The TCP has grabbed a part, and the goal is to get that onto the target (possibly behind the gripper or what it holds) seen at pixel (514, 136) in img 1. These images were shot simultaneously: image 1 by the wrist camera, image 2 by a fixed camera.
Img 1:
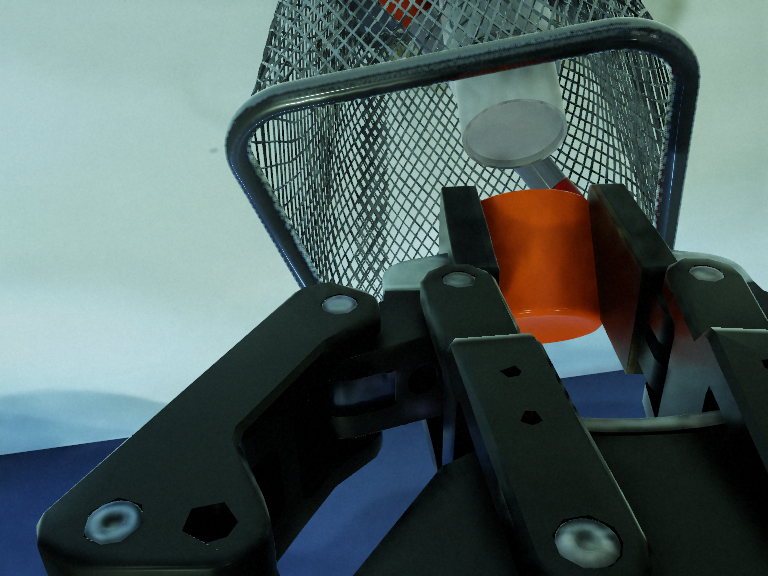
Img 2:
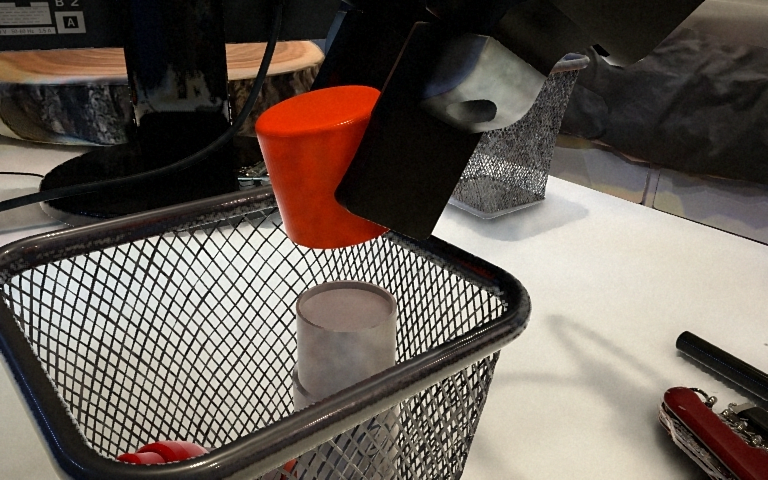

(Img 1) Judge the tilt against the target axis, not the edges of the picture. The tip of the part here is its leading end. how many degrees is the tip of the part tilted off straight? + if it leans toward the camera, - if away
+13°
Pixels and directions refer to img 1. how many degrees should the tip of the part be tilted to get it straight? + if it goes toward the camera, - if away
-13°
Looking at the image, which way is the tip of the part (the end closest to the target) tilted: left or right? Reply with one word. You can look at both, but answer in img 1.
right
